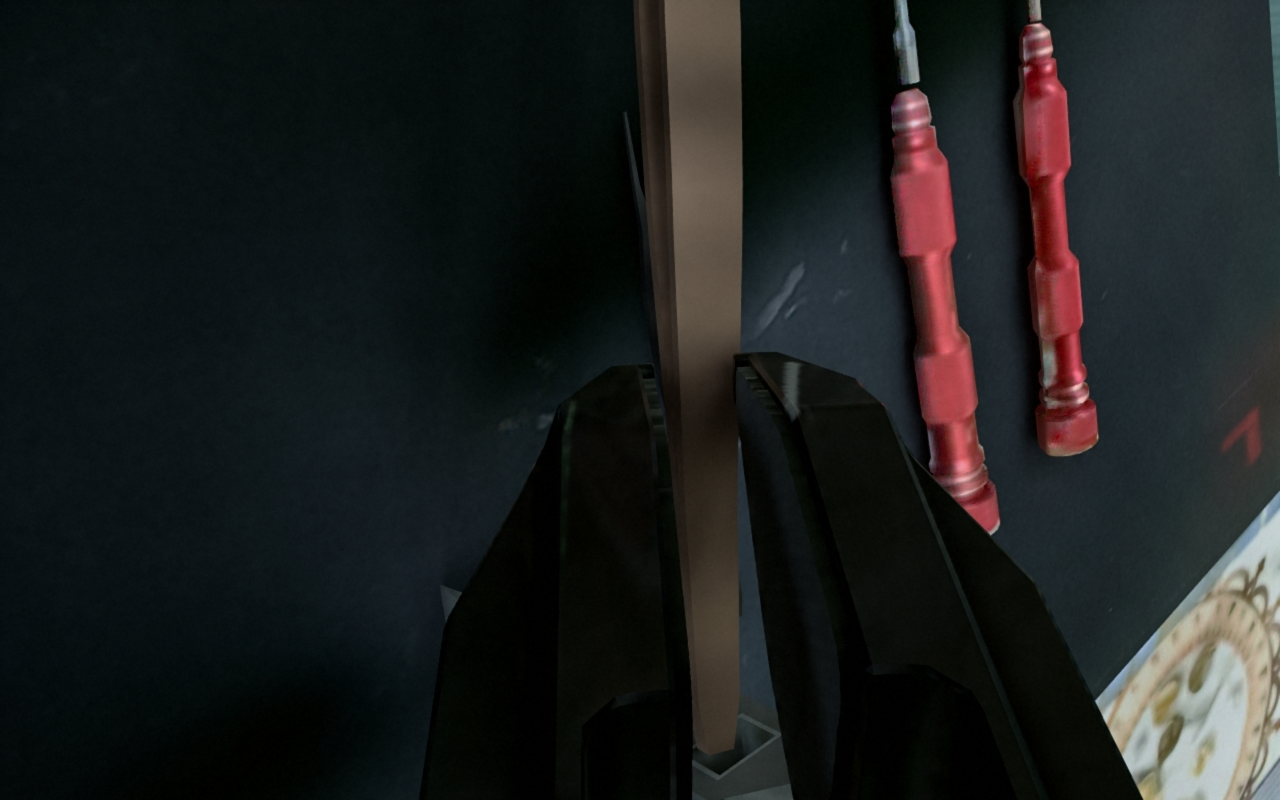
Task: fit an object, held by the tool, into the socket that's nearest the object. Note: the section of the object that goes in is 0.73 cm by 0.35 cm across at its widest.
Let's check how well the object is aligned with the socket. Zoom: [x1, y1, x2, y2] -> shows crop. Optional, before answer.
[490, 410, 880, 800]
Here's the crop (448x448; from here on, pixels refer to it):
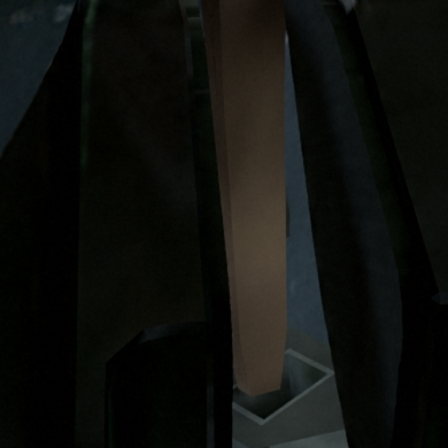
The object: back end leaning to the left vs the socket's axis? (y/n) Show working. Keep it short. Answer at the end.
Leading end at (258, 388)
30 mm back along its center line: (245, 72)
If it were straight, that would be at (235, 94)
The difference has a component of 11.9 px to the right
At about 11.09 px/mm, that's 11.9 / 11.09 = 1.1 mm
Its back end leans asin(1.1 / 30) = 2° that way, so its leading end points to the left
Answer: no
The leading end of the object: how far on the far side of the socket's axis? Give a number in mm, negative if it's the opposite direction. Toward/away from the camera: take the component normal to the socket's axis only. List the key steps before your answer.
Leading end at (258, 388), socket at (276, 385)
Gap along the axis ≈ 1.3 mm
Pushed straight in, it lands at (259, 400)
Its miss has a component of 14.6 px nearer to the camera
Scale that way ≈ 6.55 px/mm
Offset = 14.6 / 6.55 = 2.2 mm
Answer: -2.2
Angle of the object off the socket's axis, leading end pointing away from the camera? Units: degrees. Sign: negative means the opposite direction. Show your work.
If it were straight, the object would be seen about 54° from end-on
It's seen about 68° from end-on
Its back end leans 68 - 54 = 14° further from the camera, so its leading end points nearer to the camera
Answer: -14
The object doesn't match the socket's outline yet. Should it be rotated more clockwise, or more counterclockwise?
It should be rotated more counterclockwise.
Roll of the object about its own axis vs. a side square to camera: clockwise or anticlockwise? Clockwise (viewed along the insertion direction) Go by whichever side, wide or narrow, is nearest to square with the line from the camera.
anticlockwise
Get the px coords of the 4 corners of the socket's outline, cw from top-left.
(223, 396), (287, 352), (328, 374), (263, 419)
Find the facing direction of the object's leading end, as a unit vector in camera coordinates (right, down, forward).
[0.04, 1.00, 0.04]
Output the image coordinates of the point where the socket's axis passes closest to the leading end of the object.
(275, 373)
